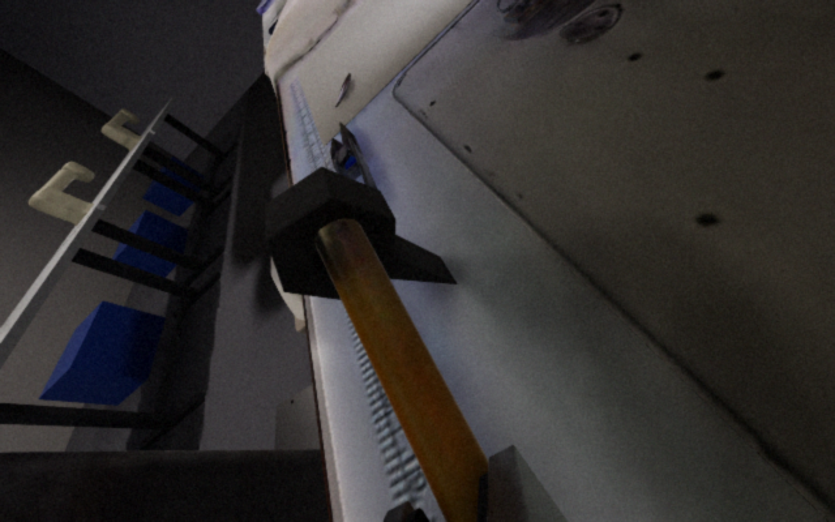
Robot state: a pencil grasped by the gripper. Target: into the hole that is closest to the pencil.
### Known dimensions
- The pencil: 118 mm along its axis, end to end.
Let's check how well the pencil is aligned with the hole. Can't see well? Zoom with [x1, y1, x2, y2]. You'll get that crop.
[170, 50, 480, 360]
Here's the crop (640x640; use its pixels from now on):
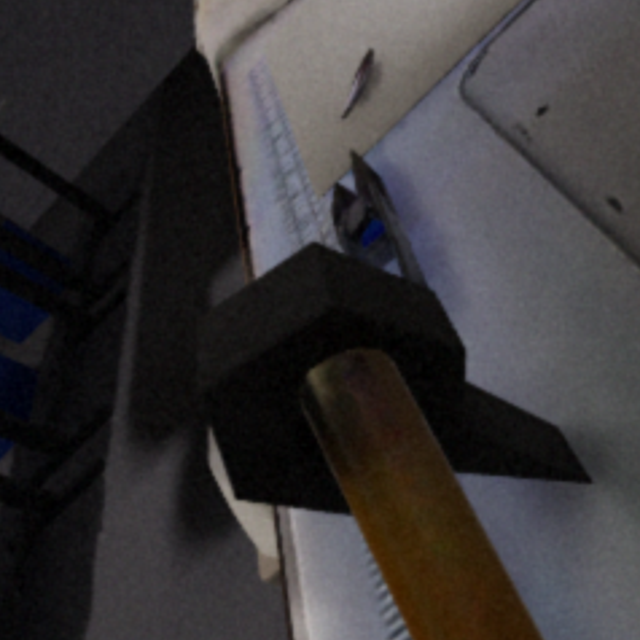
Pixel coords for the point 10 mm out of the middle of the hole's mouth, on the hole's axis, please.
(363, 480)
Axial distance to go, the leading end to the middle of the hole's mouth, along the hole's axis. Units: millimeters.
4 mm
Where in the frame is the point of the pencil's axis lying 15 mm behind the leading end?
(396, 478)
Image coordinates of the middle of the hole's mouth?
(349, 428)
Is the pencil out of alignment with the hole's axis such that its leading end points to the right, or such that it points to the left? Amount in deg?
8.9° left
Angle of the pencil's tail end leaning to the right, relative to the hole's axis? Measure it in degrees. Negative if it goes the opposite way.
8.9
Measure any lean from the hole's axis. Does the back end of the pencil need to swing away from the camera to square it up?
No
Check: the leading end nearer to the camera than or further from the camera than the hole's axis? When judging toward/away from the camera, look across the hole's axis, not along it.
Nearer
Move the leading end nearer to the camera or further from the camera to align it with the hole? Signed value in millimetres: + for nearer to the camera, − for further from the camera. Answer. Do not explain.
-12
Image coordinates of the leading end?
(343, 375)
